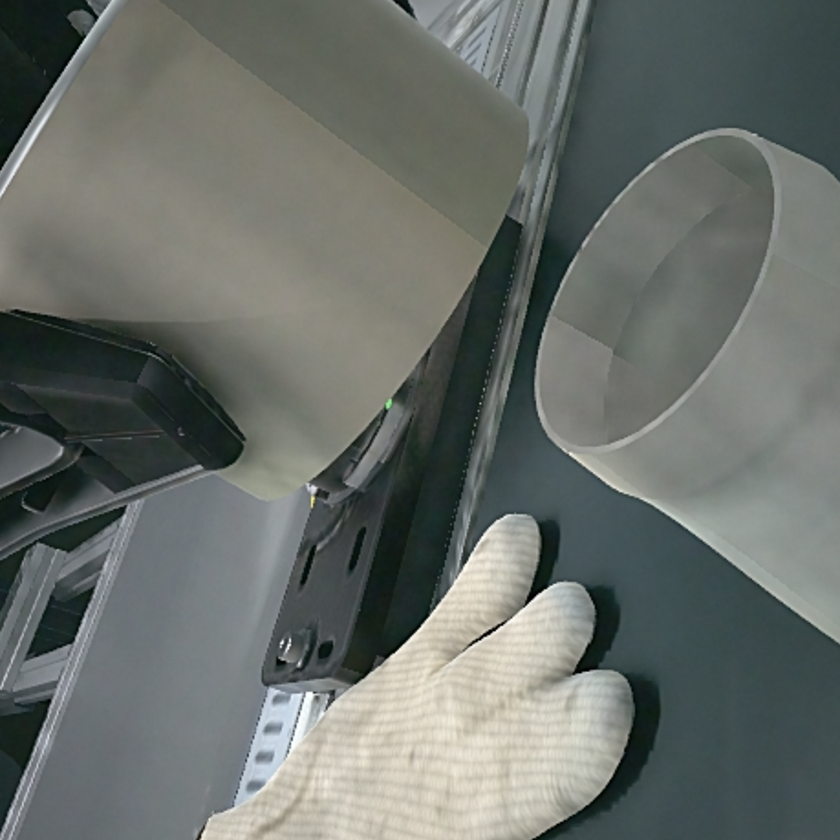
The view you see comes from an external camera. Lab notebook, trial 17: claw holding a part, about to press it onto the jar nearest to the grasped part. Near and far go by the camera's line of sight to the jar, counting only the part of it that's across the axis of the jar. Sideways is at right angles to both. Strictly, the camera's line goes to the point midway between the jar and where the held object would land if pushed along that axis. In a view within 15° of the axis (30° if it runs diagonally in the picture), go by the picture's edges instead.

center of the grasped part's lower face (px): (379, 297)
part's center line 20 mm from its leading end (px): (216, 186)
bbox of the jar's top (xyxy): [534, 127, 783, 457]
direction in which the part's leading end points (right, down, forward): [0.76, 0.50, 0.40]
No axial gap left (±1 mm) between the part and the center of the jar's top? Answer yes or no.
no
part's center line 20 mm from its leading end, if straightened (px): (205, 207)
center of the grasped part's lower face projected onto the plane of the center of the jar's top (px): (611, 418)
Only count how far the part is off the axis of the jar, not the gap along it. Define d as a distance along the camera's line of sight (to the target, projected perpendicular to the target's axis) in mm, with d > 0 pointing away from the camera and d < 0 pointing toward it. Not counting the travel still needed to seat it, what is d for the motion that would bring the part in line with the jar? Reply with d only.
9.1
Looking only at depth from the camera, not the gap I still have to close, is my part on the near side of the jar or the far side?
It's on the near side.
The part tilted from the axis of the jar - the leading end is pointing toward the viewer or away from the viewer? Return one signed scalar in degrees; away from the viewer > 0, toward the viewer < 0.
-3.6
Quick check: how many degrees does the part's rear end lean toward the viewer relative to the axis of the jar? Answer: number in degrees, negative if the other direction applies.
-3.6
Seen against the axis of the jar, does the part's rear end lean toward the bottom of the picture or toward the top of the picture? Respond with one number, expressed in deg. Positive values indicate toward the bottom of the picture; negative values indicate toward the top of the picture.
-6.5
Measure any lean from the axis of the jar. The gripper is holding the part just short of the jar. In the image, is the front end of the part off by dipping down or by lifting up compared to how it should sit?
down
